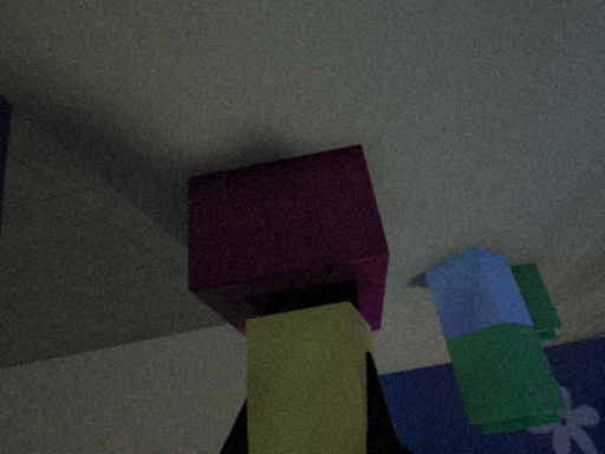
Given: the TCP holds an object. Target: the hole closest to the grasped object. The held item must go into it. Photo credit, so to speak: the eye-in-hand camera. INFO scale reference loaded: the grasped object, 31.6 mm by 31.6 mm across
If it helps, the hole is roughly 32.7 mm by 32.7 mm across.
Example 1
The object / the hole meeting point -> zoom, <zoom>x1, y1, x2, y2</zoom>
<zoom>130, 164, 420, 454</zoom>
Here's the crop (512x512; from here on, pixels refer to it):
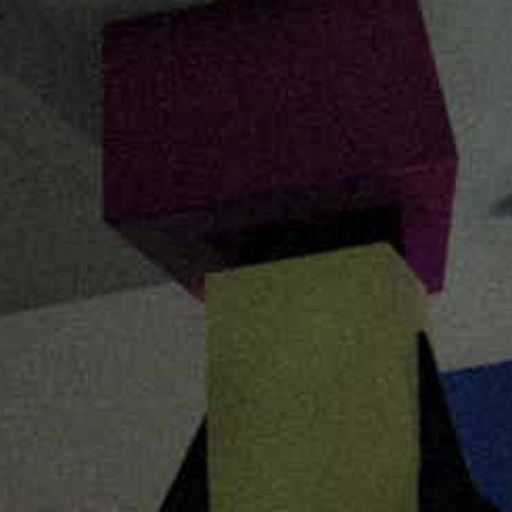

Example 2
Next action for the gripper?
Tilt the object's rear end 3° right, pivoting on its leading end. Turn it 11° clockwise, as seen from its rear end. Move the object 0.8 mm left and 2.4 mm closer to the camera. Then push it straight in.

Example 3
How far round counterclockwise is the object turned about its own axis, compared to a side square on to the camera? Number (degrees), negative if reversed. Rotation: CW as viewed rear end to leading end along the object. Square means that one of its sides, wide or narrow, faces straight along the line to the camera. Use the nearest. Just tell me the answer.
16

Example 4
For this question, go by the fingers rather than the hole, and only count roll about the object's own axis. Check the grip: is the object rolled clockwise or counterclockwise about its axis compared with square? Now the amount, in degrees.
0°
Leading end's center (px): [323, 280]
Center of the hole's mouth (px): [313, 247]
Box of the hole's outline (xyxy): [201, 199, 405, 284]
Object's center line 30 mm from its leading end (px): [339, 465]
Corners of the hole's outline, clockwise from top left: [201, 235], [401, 199], [405, 257], [244, 284]
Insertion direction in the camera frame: [-0.13, -0.87, 0.47]
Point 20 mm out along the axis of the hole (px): [330, 362]
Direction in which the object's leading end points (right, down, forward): [-0.08, -0.88, 0.48]
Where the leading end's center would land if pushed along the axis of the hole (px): [318, 250]
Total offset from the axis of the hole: 2.5 mm
